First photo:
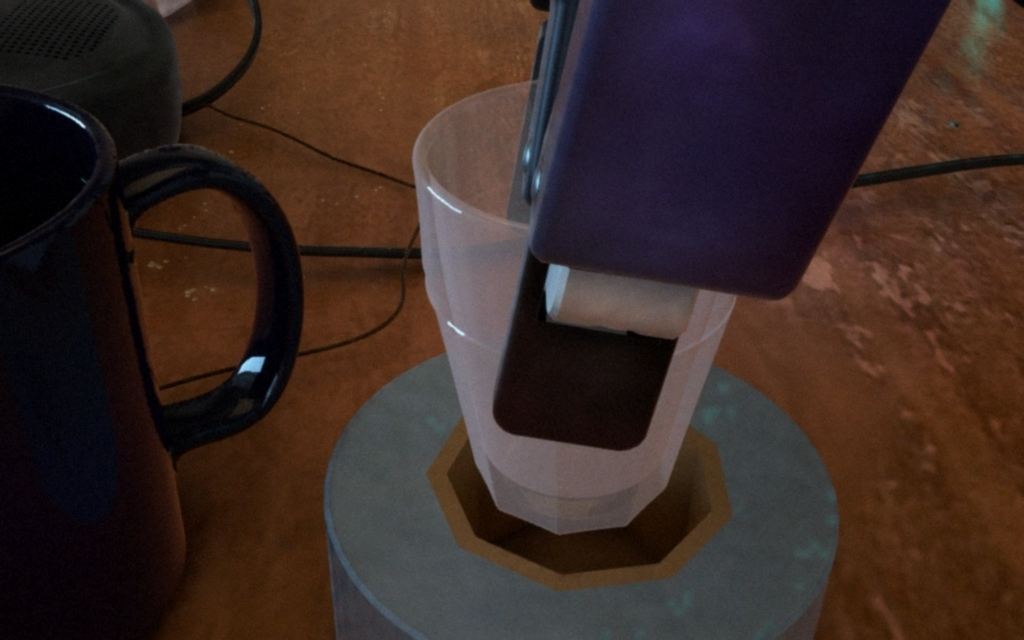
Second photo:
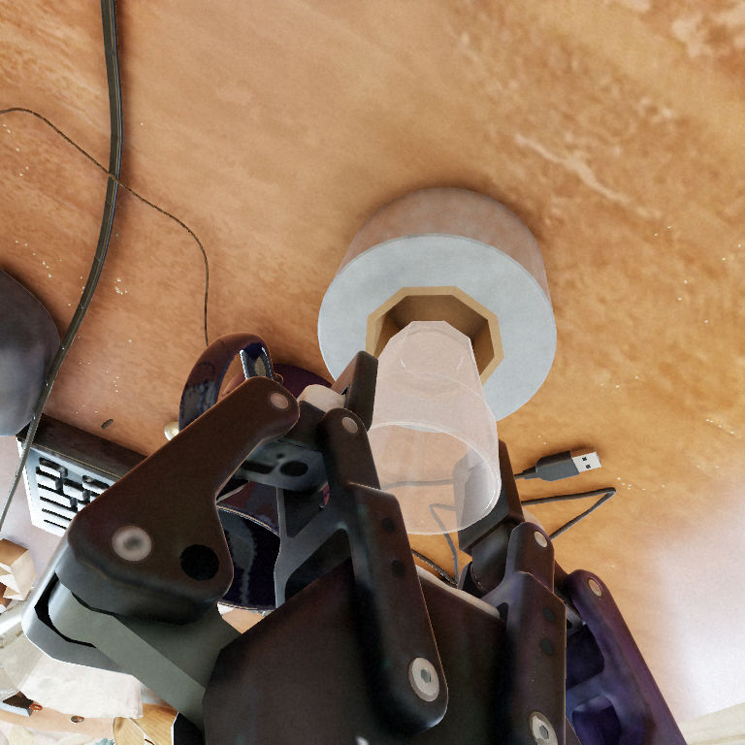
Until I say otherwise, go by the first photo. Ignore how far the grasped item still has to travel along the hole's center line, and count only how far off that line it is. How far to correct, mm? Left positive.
-2 mm
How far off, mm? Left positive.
2 mm
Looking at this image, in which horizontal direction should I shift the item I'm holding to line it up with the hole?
To the right.
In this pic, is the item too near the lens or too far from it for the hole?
Too near
